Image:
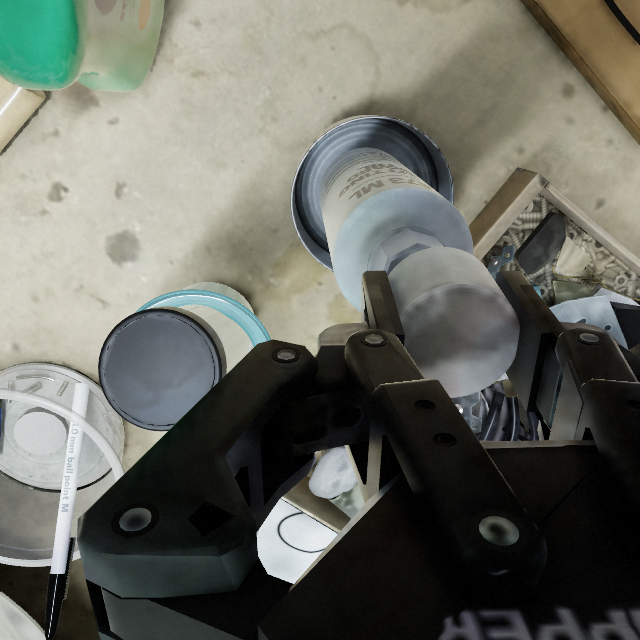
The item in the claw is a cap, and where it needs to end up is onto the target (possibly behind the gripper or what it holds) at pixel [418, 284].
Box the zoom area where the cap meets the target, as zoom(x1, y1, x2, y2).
zoom(290, 150, 490, 350)
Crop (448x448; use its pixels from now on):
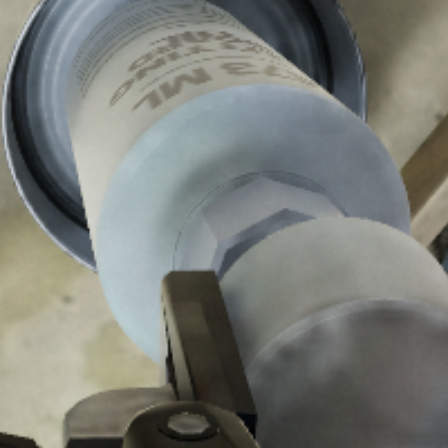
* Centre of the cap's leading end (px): x=328, y=336
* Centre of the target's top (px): x=288, y=300
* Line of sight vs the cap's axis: 28°
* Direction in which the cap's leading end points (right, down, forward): [-0.01, -0.45, 0.89]
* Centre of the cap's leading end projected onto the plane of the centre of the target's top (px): x=293, y=282
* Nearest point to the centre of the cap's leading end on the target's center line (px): x=322, y=357
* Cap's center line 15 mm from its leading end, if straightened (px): x=356, y=380
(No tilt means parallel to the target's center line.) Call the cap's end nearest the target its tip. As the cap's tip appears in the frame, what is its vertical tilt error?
Tip tilted up
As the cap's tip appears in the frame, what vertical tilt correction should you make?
Tip tilted down
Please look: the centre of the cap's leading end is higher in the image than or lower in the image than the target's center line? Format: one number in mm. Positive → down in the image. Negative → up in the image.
-2.8
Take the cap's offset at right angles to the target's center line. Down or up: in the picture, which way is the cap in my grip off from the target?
up
